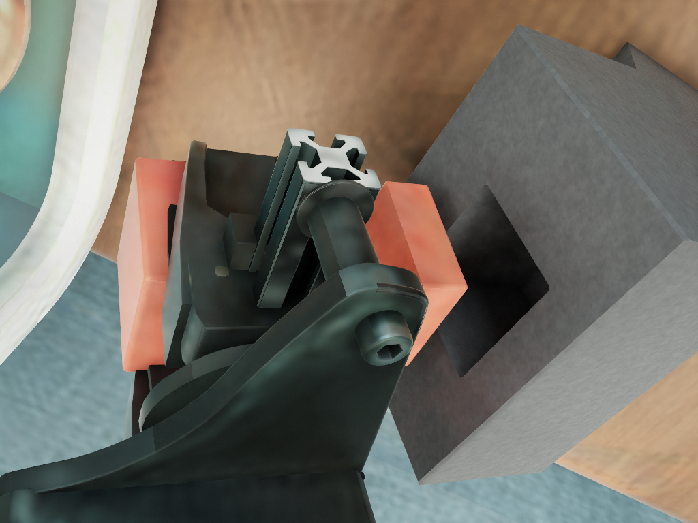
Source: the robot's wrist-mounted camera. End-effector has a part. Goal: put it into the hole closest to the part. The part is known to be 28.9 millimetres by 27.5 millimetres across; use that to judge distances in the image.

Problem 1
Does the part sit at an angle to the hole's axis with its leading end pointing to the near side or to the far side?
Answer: near side

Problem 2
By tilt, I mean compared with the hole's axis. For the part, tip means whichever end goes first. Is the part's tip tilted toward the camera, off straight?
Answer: Yes.

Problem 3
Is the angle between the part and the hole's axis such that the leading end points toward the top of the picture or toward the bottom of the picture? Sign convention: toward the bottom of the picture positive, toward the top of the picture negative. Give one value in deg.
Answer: -3

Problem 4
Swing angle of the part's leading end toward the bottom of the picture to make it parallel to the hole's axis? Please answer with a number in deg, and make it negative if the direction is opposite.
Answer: +3

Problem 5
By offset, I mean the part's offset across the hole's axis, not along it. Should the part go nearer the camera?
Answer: Yes

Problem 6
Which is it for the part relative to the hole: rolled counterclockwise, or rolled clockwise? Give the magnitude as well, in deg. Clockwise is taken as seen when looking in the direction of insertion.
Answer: clockwise, 4°

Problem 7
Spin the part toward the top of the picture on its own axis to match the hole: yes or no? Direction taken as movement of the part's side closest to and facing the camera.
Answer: yes

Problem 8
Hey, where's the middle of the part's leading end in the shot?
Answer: x=418, y=276

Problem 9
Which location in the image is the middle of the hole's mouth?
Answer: x=473, y=281

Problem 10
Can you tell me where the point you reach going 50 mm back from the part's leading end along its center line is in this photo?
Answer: x=183, y=268

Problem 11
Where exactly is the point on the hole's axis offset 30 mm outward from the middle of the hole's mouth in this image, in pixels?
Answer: x=353, y=269

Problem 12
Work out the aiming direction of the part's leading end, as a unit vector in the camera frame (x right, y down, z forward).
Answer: [0.91, 0.04, 0.41]

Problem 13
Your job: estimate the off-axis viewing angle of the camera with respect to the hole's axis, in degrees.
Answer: 47°

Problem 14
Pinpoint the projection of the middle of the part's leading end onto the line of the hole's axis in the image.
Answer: x=449, y=278

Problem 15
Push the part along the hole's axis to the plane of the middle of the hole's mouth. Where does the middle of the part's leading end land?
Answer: x=442, y=278

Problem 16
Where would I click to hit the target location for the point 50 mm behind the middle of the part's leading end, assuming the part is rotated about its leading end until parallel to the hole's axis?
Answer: x=197, y=254

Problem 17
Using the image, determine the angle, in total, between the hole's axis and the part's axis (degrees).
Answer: 10°
